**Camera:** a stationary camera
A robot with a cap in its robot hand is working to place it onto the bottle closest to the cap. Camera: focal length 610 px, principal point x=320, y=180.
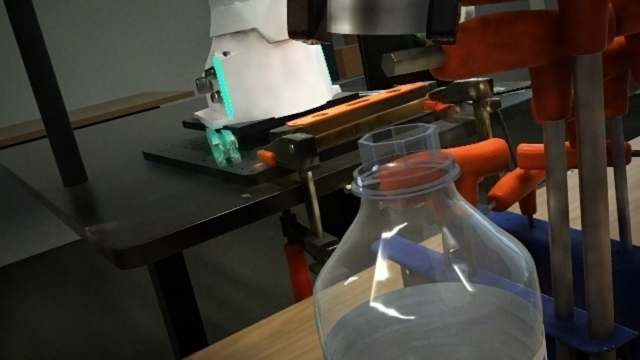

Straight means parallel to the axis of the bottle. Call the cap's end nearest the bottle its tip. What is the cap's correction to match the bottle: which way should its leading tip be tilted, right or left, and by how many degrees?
Right, 12 degrees

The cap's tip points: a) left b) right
a

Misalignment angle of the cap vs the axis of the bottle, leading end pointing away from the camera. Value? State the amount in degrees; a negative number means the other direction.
1
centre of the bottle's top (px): x=396, y=133
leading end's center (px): x=376, y=31
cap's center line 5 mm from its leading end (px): x=377, y=11
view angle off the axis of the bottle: 78°
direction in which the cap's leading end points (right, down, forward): [0.00, 0.95, 0.30]
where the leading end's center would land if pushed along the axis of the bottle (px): x=395, y=133
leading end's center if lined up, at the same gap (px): x=378, y=30
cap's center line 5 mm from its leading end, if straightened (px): x=373, y=11
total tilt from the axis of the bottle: 12°
